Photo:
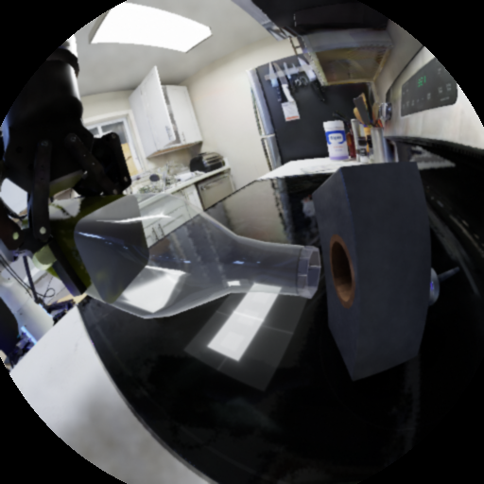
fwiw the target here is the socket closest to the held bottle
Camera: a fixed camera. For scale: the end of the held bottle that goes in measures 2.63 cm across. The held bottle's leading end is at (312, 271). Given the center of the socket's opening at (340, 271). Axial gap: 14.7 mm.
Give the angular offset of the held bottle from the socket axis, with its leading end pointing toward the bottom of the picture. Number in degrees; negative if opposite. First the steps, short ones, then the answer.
Leading end at (312, 271)
50 mm back along its center line: (210, 261)
If it were straight, that would be at (214, 287)
The difference has a component of 24.9 px toward the top of the picture
At about 1.96 px/mm, that's 24.9 / 1.96 = 12.7 mm
Its back end leans asin(12.7 / 50) = 15° that way, so its leading end points toward the bottom of the picture
=> +15

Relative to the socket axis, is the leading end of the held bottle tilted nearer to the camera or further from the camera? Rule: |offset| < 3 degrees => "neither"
further
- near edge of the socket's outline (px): (350, 269)
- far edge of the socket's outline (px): (333, 272)
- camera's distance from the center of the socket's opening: 9.7 cm
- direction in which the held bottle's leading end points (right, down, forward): [0.99, 0.09, -0.14]
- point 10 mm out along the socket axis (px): (322, 275)
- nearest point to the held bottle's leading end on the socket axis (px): (313, 277)
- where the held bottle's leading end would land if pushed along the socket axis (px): (341, 265)
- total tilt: 16 degrees
